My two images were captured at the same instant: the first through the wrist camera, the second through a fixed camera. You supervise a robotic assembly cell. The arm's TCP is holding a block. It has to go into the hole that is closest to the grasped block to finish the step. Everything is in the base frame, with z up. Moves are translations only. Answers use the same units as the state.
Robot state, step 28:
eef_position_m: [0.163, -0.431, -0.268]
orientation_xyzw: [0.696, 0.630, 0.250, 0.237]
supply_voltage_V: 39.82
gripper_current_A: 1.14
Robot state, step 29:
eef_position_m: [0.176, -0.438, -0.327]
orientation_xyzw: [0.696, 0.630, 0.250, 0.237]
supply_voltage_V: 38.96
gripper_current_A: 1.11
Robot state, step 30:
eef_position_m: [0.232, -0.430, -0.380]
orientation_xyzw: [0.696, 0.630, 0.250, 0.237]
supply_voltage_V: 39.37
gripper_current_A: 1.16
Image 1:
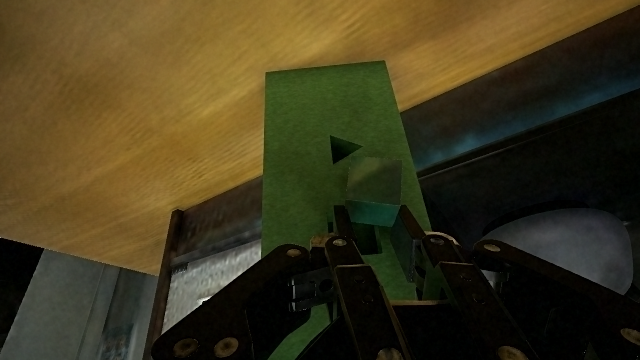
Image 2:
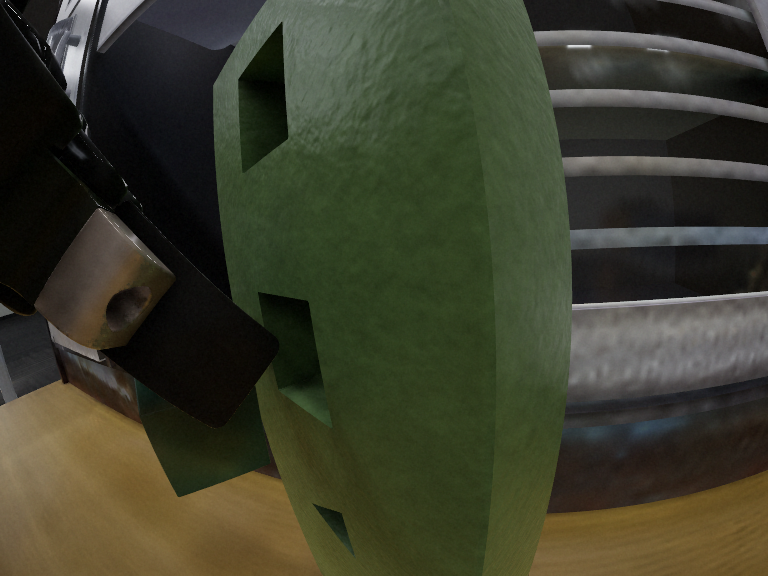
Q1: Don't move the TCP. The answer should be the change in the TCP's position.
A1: [0.000, 0.000, 0.000]
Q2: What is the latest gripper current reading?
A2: 1.16 A
